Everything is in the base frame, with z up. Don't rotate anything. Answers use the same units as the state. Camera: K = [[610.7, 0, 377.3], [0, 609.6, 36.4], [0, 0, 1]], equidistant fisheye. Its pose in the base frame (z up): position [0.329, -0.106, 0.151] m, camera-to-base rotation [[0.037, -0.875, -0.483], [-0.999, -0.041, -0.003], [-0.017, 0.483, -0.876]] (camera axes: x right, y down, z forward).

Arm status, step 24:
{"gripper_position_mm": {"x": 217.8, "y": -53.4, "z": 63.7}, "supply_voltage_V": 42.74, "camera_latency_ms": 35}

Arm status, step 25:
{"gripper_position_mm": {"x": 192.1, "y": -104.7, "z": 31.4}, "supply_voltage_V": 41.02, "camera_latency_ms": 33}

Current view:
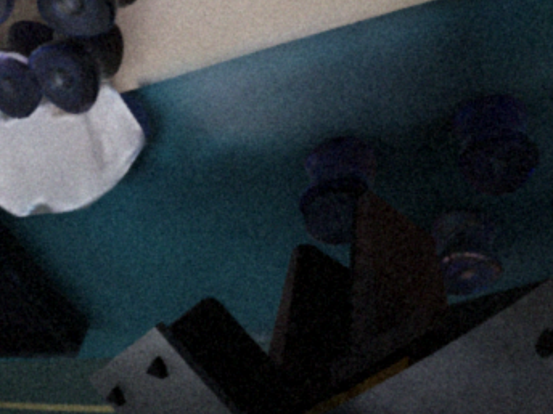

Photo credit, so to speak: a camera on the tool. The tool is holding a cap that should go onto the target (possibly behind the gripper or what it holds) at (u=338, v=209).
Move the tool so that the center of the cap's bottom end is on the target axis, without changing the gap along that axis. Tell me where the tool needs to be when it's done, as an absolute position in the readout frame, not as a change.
{"x": 191.7, "y": -104.6, "z": 31.4}
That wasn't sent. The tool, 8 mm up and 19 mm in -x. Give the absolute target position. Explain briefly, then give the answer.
Now at {"x": 192.1, "y": -104.7, "z": 31.4}
Move by {"x": -19.0, "y": 0.0, "z": 8.0}
x: 192.1 - 19.0 = 173.1
y: -104.7 + 0.0 = -104.7
z: 31.4 + 8.0 = 39.4
=> {"x": 173.1, "y": -104.7, "z": 39.4}
